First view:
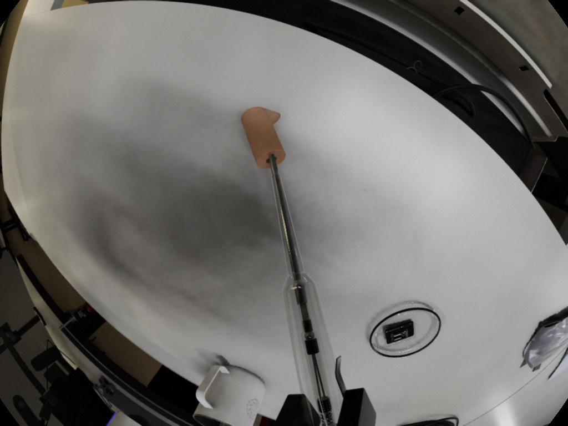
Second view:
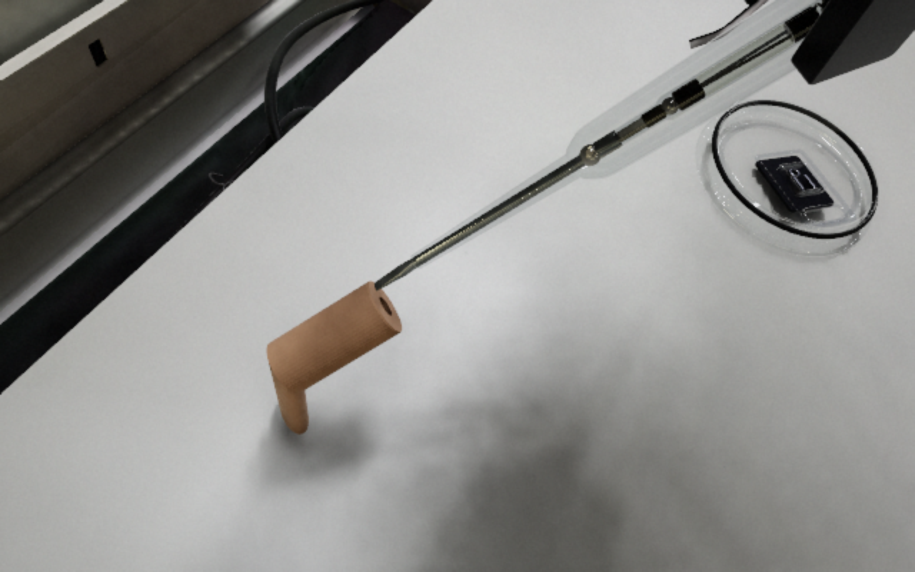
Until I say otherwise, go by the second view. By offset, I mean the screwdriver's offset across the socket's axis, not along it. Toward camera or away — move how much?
5 mm away from the camera.

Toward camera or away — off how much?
5 mm toward the camera.

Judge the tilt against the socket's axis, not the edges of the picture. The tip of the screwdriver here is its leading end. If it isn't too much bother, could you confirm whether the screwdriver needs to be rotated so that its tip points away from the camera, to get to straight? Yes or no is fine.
No

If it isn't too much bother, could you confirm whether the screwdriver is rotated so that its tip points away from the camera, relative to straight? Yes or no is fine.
Yes

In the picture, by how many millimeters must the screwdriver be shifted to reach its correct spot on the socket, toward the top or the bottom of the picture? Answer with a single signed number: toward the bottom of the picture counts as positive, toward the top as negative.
+6 mm
